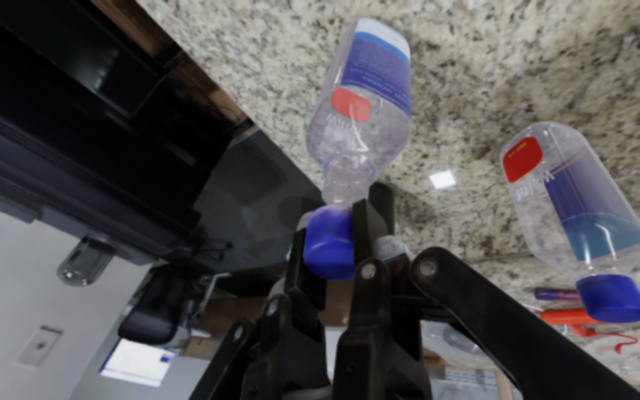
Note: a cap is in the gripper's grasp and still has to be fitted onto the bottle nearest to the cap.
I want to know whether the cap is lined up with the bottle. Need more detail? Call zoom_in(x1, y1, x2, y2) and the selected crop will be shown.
zoom_in(260, 160, 420, 320)
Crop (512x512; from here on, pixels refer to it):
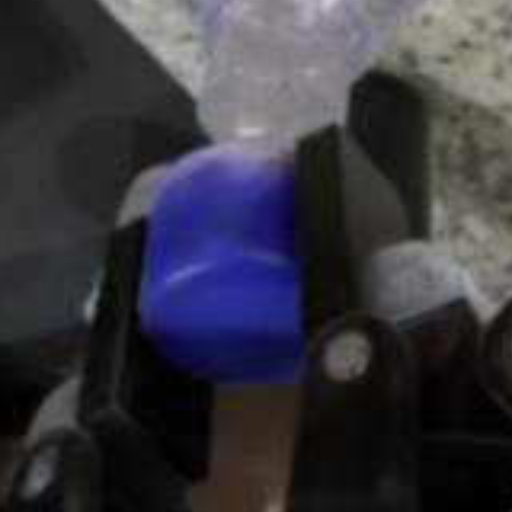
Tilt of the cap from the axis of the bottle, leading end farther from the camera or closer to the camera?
farther
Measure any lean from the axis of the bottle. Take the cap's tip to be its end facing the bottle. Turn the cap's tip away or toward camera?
toward
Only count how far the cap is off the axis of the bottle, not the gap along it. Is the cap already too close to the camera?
No
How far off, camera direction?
4.5 mm too far from the camera.
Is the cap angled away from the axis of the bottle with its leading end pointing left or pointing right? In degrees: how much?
6° left
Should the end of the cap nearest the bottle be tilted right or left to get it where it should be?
right
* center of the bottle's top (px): (270, 120)
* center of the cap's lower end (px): (246, 213)
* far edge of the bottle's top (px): (261, 163)
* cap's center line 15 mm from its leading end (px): (244, 284)
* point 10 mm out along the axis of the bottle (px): (261, 167)
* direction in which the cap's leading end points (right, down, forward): [0.07, -0.61, 0.79]
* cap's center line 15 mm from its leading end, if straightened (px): (230, 297)
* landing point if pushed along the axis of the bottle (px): (260, 135)
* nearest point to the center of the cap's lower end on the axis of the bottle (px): (255, 200)
